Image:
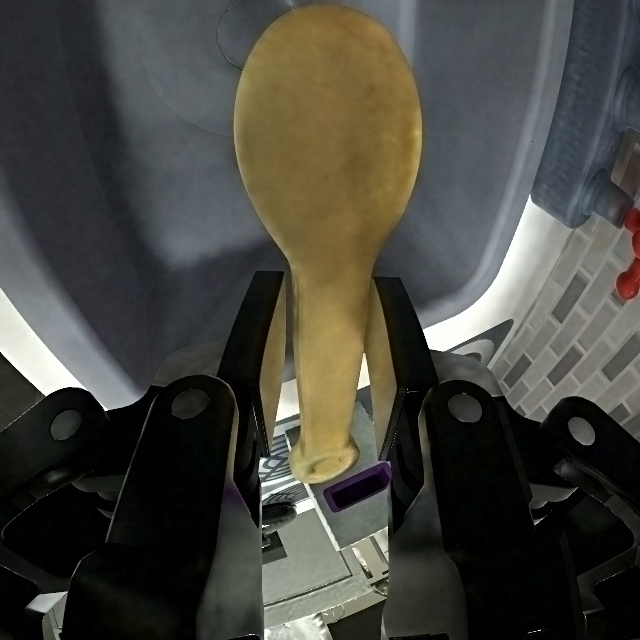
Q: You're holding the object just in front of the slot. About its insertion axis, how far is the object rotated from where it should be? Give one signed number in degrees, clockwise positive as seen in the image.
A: +7°
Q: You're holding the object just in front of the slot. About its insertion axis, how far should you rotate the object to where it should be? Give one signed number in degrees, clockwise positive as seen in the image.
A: -7°
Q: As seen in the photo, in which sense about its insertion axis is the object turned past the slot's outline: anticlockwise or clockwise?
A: clockwise
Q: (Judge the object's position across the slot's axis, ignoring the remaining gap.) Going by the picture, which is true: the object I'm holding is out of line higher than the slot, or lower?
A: higher
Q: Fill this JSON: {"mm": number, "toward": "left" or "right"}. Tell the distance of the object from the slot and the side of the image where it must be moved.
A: {"mm": 19.4, "toward": "right"}
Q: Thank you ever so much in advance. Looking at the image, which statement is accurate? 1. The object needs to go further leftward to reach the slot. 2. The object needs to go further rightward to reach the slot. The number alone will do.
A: 2
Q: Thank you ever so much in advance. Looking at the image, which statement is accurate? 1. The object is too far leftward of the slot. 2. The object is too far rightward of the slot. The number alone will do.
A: 1
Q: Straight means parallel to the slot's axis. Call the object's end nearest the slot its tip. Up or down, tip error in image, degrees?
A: Down 14°
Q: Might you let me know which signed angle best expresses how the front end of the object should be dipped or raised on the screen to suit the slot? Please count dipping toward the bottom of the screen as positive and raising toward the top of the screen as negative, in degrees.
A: -14°
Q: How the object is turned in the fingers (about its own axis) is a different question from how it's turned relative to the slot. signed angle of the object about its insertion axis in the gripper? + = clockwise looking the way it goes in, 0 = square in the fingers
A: -18°
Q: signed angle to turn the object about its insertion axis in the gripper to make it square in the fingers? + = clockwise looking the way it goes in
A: +18°
